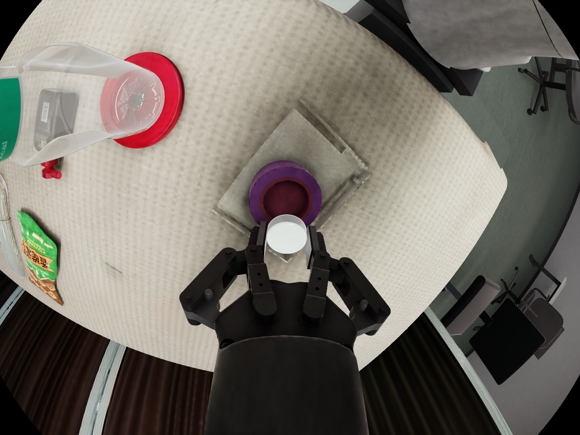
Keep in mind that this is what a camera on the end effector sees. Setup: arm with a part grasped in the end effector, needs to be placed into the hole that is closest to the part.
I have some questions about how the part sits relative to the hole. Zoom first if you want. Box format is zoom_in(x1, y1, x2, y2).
zoom_in(200, 160, 330, 290)
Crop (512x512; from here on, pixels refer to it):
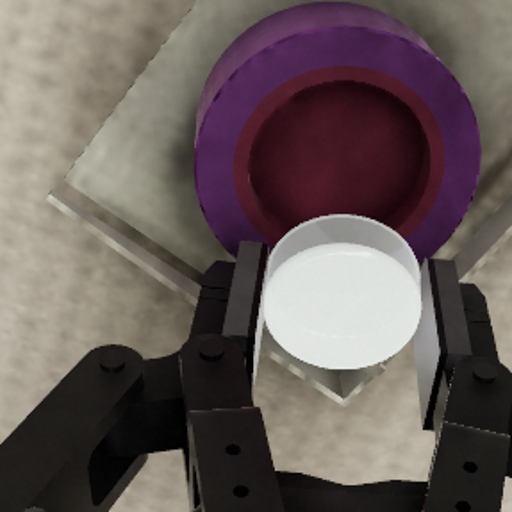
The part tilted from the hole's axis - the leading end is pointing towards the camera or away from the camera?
towards
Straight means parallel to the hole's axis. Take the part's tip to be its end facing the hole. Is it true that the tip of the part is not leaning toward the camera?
No
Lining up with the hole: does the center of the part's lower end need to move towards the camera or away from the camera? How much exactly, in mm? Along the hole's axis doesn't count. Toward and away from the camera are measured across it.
26.2 mm towards
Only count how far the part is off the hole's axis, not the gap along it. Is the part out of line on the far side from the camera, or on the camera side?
On the far side from the camera, 26.2 mm.
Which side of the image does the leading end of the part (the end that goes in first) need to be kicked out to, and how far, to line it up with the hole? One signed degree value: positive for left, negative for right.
10°
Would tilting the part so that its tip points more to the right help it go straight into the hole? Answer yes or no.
no
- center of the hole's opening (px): (340, 169)
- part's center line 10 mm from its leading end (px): (342, 305)
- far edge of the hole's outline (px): (362, 246)
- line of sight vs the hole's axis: 24°
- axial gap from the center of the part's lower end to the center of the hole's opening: 4.5 mm
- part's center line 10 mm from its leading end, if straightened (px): (348, 300)
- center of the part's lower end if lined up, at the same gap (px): (342, 176)
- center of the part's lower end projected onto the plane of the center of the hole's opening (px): (340, 270)
